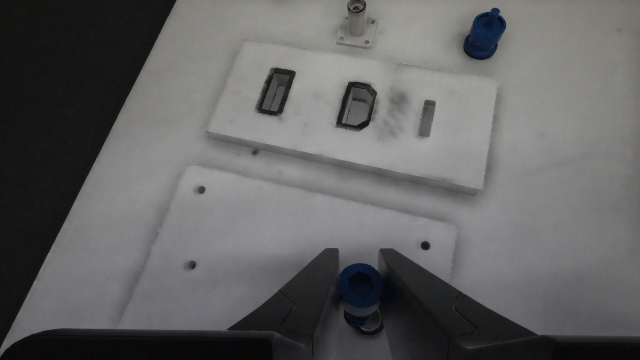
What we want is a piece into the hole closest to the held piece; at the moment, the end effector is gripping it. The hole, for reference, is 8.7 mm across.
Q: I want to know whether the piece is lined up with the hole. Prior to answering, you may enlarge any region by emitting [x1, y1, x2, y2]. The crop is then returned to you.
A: [300, 260, 400, 360]
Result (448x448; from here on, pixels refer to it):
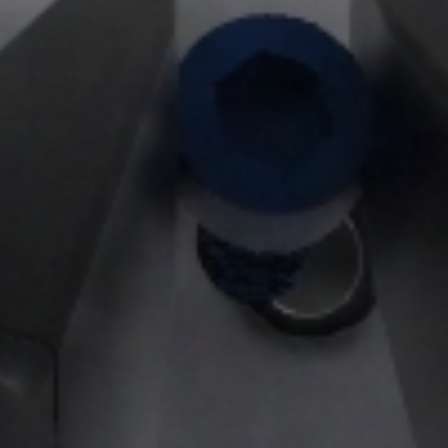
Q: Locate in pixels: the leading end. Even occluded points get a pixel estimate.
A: (250, 248)
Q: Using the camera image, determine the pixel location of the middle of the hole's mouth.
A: (306, 255)
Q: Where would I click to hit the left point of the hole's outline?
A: (248, 255)
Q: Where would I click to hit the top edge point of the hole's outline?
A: (303, 195)
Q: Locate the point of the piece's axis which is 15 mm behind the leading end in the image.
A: (261, 180)
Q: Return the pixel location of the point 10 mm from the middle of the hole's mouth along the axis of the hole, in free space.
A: (308, 256)
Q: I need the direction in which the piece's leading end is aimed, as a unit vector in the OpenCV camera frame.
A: [0.03, 0.60, 0.80]
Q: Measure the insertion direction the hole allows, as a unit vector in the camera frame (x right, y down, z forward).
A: [0.11, 0.34, 0.93]
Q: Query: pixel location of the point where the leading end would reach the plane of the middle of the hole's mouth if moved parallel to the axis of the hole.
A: (251, 248)
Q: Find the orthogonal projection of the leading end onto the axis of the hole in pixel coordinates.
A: (307, 256)
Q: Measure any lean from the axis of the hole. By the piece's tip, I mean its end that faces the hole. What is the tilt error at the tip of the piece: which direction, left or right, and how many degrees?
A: Left, 4°
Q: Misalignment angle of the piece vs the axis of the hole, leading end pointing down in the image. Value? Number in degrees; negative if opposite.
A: +17
